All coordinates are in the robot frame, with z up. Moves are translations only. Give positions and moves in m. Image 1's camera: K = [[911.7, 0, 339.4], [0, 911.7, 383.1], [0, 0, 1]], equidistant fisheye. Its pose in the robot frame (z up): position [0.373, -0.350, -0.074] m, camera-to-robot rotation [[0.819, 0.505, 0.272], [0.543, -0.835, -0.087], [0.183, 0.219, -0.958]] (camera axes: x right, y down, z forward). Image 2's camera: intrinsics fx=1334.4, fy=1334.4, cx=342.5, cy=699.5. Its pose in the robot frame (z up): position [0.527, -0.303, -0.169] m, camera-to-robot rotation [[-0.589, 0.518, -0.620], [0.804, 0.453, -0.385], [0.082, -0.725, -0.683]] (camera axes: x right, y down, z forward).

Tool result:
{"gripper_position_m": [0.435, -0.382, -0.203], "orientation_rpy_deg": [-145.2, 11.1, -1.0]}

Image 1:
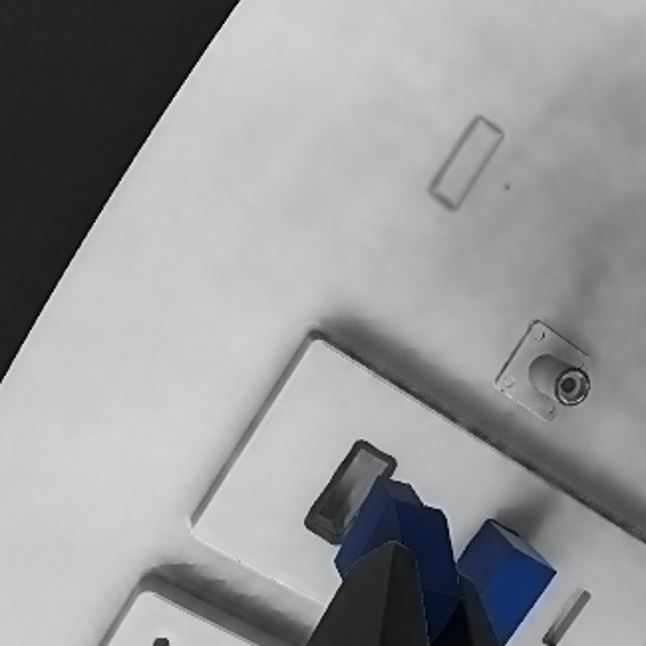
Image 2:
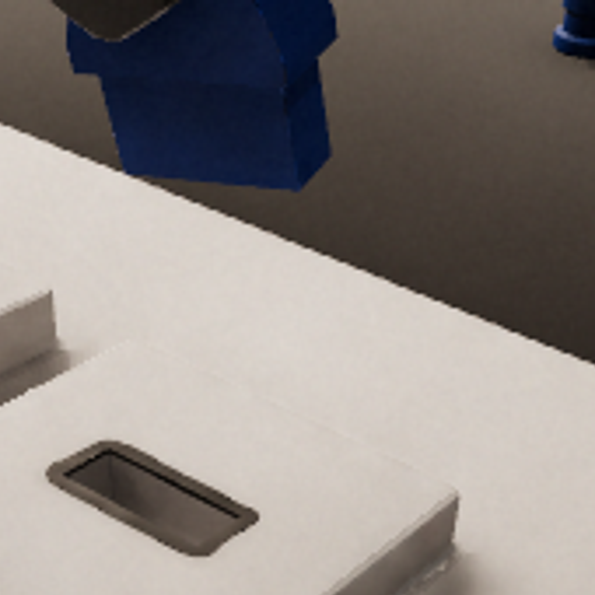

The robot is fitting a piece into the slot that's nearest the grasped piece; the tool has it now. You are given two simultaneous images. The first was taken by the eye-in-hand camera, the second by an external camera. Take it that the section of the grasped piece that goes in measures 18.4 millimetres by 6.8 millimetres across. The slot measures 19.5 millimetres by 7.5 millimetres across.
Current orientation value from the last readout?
[-145.2, 11.1, -1.0]
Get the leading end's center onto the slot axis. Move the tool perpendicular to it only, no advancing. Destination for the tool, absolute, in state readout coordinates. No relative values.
[0.442, -0.386, -0.203]
